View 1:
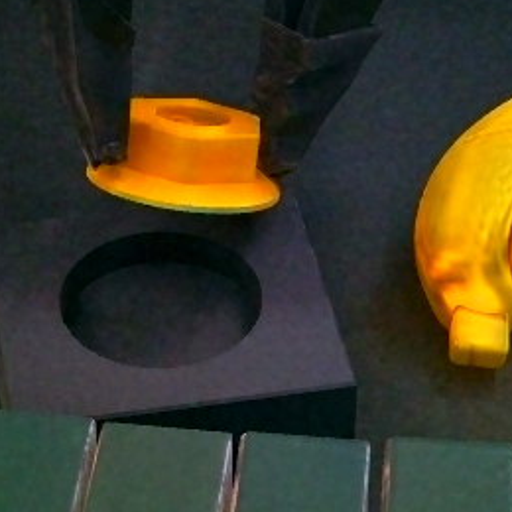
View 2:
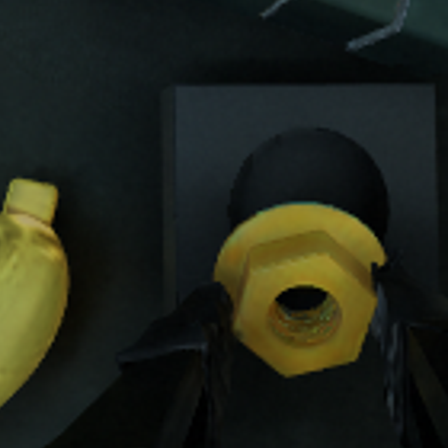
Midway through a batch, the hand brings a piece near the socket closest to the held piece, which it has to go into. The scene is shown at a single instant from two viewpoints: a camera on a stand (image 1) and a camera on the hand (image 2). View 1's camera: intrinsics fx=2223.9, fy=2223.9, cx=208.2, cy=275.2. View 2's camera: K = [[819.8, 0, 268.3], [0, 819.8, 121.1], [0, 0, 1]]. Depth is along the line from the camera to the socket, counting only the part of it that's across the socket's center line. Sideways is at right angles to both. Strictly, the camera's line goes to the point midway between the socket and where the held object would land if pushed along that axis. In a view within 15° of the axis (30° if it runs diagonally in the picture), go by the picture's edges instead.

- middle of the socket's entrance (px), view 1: (160, 297)
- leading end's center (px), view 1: (183, 183)
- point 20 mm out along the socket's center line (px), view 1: (158, 211)
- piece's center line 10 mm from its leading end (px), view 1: (190, 129)
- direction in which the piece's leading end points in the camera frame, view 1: [-0.13, 0.94, 0.30]
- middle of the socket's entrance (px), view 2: (310, 210)
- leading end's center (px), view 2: (301, 281)
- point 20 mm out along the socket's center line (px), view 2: (339, 218)
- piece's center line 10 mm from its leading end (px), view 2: (303, 310)
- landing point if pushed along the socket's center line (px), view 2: (283, 269)
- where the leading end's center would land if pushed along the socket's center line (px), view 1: (184, 247)

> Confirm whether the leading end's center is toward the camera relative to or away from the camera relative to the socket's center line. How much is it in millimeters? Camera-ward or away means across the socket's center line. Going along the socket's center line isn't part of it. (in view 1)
away, 13.3 mm

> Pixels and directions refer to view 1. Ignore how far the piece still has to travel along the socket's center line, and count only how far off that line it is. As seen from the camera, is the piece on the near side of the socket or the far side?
far

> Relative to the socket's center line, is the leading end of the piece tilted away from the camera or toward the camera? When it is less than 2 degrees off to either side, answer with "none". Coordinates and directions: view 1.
toward

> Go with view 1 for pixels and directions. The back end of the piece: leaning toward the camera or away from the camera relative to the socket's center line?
away

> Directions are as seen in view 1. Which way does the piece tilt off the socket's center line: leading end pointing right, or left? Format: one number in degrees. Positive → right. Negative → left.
-8

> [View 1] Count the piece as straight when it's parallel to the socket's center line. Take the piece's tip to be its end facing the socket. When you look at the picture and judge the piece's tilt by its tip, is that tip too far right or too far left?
The tip is too far left.
